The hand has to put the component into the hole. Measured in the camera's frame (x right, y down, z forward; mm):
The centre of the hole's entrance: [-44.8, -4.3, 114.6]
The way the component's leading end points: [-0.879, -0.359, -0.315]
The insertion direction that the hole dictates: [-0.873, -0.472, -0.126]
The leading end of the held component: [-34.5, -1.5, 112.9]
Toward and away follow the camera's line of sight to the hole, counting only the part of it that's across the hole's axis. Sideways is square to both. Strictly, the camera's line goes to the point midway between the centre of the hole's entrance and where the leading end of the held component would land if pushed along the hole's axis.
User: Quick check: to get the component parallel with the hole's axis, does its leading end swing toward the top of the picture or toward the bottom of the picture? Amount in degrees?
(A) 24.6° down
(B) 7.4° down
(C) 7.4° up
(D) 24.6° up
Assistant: C
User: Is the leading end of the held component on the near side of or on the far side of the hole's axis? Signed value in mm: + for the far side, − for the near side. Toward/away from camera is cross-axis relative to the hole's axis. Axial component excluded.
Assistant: -3
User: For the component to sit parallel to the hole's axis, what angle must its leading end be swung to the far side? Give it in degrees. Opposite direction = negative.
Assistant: 10.3
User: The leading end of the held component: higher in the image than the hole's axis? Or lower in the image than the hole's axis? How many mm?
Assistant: 2 mm higher
